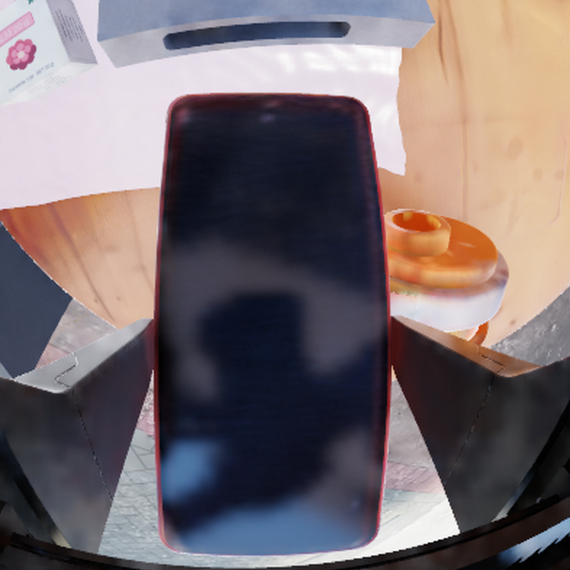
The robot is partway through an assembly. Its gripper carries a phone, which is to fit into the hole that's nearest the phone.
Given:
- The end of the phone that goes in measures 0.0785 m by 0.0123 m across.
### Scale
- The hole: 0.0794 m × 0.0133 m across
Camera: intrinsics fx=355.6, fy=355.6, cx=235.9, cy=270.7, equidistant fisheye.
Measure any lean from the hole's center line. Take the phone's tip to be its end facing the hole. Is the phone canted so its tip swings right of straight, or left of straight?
Right
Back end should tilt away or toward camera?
away
